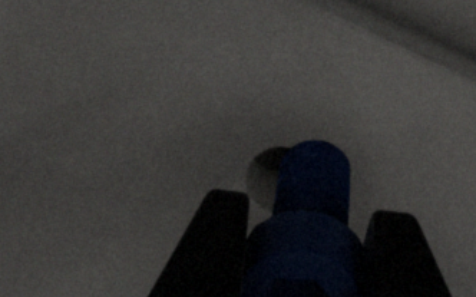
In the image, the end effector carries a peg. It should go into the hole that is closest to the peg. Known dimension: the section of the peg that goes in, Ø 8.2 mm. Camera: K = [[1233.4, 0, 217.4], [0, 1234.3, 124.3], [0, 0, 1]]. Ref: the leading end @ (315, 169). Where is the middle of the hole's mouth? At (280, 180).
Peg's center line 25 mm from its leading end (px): (302, 286)
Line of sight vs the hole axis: 22.4 degrees
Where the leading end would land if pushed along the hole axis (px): (309, 121)

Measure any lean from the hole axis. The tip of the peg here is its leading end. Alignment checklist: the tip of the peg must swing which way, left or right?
left

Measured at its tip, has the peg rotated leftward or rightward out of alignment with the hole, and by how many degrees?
Rightward, 5.4°

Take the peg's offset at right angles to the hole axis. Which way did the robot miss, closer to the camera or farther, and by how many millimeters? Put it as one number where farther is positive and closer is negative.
-8 mm

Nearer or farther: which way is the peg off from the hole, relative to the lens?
Nearer

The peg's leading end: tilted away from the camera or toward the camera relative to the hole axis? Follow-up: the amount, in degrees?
Toward, 4.8 degrees
